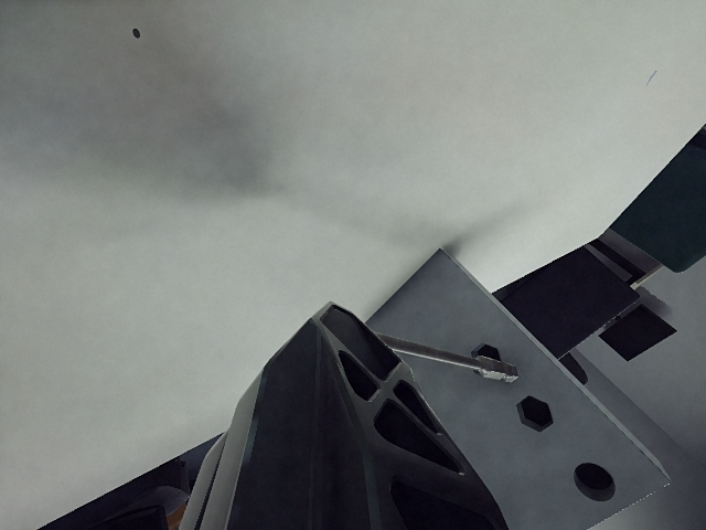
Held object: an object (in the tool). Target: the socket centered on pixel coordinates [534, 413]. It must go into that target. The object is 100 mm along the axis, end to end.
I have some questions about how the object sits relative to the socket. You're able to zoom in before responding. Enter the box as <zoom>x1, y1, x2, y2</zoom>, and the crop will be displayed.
<zoom>410, 300, 620, 510</zoom>
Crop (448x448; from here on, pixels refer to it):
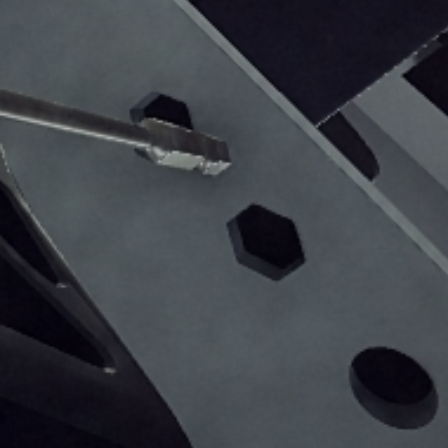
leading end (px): [212, 155]
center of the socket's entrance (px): [264, 242]
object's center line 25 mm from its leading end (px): [152, 140]
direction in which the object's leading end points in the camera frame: [0.69, 0.31, 0.65]
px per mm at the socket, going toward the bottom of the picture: 5.8
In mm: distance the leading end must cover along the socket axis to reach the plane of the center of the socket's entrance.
Can't tell exactly when looking along the axis: probably 3 to 20 mm. A side view would help.
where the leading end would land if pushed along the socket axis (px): [223, 150]
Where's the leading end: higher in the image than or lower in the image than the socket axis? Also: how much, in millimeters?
16 mm higher
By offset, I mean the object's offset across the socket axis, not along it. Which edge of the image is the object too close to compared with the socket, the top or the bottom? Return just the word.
top
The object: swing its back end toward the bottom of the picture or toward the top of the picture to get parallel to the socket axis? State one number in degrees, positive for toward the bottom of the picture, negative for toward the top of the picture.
8.6
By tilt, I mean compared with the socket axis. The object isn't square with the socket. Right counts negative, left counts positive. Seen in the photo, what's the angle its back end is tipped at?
10.3°
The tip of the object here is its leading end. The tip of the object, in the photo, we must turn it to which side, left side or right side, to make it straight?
left
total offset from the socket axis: 17 mm
